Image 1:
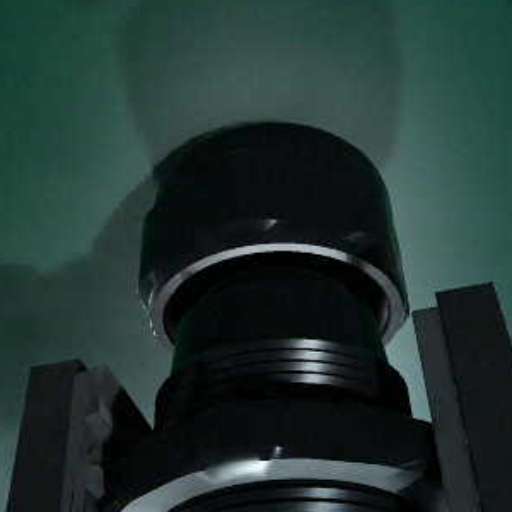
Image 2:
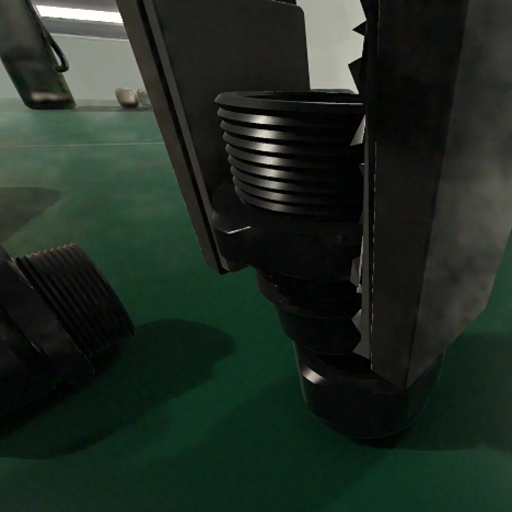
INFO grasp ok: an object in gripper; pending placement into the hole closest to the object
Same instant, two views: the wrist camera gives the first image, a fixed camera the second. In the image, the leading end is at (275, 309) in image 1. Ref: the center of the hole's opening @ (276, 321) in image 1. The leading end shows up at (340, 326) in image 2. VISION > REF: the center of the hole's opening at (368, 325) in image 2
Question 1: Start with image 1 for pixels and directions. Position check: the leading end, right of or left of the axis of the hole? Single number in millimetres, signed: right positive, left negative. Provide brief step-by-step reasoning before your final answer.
Leading end at (275, 309), hole at (276, 321)
Gap along the axis ≈ 3.7 mm
Pushed straight in, it lands at (274, 287)
Its miss has a component of 0.8 px left
Scale that way ≈ 6.88 px/mm
Offset = 0.8 / 6.88 = 0.1 mm
Final answer: -0.1

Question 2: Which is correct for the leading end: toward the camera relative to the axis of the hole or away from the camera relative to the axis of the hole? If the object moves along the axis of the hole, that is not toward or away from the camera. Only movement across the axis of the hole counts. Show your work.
Image 1: leading end at (275, 309), hole at (276, 321)
Image 2: leading end at (340, 326), hole at (368, 325)
Let g be the gap along the axis, d the offset away from image 1's camera, and s the offset to the right in image 1
s ≈ -0.1 mm
In image 1 it looks -1.6 mm out along the axis: 0.83 g + 0.55 d = -1.6
In image 2 it looks -6.7 mm across the axis (right is positive): 0.8 d - 0.6 s = -6.7
Solving: g = 3.7 mm, d = -8.4 mm
Final answer: Toward
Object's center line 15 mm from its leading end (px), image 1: (281, 406)
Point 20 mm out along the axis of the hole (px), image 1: (282, 446)
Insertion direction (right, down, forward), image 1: [0.00, -0.75, 0.66]
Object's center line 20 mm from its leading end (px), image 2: (336, 249)
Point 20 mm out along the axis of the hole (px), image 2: (369, 255)
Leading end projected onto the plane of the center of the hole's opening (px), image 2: (340, 337)

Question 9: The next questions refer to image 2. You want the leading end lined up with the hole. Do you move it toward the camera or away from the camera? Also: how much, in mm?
4.8 mm away

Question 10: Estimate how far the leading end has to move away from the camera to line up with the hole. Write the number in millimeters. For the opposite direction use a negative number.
4.8
